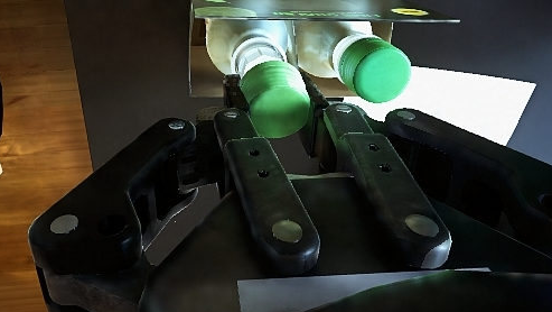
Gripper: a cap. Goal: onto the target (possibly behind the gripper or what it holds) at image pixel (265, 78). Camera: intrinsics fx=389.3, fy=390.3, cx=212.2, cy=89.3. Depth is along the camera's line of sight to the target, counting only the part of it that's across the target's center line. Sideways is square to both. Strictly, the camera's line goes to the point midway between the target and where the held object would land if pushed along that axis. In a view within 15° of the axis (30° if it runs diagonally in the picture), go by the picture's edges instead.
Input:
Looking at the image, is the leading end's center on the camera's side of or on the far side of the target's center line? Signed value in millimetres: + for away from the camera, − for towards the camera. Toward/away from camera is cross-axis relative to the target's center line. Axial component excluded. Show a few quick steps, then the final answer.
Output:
Leading end at [270, 87], target at [265, 78]
Gap along the axis ≈ 7.8 mm
Pushed straight on, it lands at [267, 81]
Its miss has a component of 3.3 px away from the camera
Scale that way ≈ 2.2 px/mm
Offset = 3.3 / 2.2 = 1.5 mm
Answer: 1.5
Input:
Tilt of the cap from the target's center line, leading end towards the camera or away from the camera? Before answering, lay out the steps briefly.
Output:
If it were straight, the cap would be seen about 23° from end-on
It's seen about 37° from end-on
Its tail end leans 37 - 23 = 14° away from the camera, so its leading end points towards the camera
Answer: towards
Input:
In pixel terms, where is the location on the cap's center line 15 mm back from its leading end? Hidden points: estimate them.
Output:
[277, 110]
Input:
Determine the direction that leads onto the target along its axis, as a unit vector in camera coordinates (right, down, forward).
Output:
[-0.03, -0.35, 0.94]
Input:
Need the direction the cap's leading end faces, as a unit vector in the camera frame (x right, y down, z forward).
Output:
[-0.05, -0.59, 0.81]
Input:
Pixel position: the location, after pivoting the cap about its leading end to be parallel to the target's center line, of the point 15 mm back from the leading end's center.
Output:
[277, 101]
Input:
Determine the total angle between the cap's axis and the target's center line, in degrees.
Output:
16°
